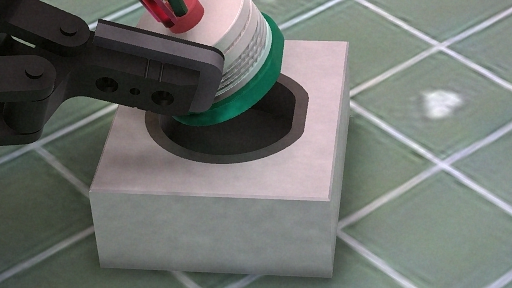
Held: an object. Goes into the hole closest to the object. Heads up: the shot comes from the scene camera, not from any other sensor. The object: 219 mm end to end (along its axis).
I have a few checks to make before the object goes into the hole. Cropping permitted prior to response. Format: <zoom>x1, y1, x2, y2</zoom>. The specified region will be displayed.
<zoom>110, 0, 350, 240</zoom>
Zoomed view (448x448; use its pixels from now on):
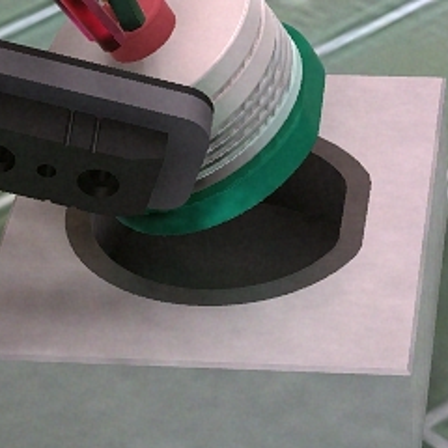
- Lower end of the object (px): (218, 139)
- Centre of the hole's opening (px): (221, 209)
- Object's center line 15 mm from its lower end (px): (173, 77)
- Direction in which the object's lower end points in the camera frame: [0.46, 0.62, 0.64]
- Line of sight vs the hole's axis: 54°
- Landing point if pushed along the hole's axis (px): (221, 182)
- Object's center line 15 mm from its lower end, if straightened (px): (212, 61)
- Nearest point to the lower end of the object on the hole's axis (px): (218, 165)
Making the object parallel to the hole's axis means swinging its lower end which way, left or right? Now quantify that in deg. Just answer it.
Left, 25°
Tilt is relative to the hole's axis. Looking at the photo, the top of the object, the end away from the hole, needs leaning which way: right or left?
right
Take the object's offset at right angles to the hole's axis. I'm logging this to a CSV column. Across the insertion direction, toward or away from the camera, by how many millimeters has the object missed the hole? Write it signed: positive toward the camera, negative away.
-7.5
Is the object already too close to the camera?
No
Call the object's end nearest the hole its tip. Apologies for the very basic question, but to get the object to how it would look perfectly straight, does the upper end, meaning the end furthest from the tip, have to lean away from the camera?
Yes
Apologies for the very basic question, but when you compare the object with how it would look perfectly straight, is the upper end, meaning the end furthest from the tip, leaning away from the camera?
No
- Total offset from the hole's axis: 7.5 mm
